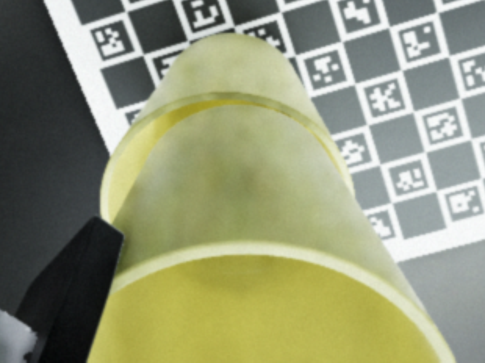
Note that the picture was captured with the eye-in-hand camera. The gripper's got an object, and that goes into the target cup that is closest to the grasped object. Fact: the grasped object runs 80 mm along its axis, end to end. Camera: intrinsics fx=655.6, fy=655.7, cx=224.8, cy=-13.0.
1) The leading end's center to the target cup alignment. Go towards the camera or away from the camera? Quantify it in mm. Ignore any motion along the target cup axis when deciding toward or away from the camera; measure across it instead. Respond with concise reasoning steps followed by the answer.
Leading end at [237, 193], target cup at [226, 209]
Gap along the axis ≈ 4.8 mm
Pushed straight in, it lands at [238, 184]
Its miss has a component of 25.2 px towards the camera
Scale that way ≈ 2.89 px/mm
Offset = 25.2 / 2.89 = 8.7 mm
=> Away, 8.7 mm
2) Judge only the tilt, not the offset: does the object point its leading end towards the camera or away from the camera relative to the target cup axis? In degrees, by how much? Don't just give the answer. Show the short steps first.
If it were straight, the object would be seen about 33° from end-on
It's seen about 31° from end-on
Its rear end leans 33 - 31 = 2° towards the camera, so its leading end points away from the camera
=> Away, 2 degrees
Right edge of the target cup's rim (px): [347, 213]
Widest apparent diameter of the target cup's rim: 239 px
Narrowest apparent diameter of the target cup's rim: 207 px
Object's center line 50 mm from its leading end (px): [241, 315]
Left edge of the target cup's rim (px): [107, 205]
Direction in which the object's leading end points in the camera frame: [0.00, -0.23, 0.97]
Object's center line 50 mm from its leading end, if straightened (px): [235, 323]
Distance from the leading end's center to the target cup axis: 9.3 mm
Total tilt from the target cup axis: 3 degrees
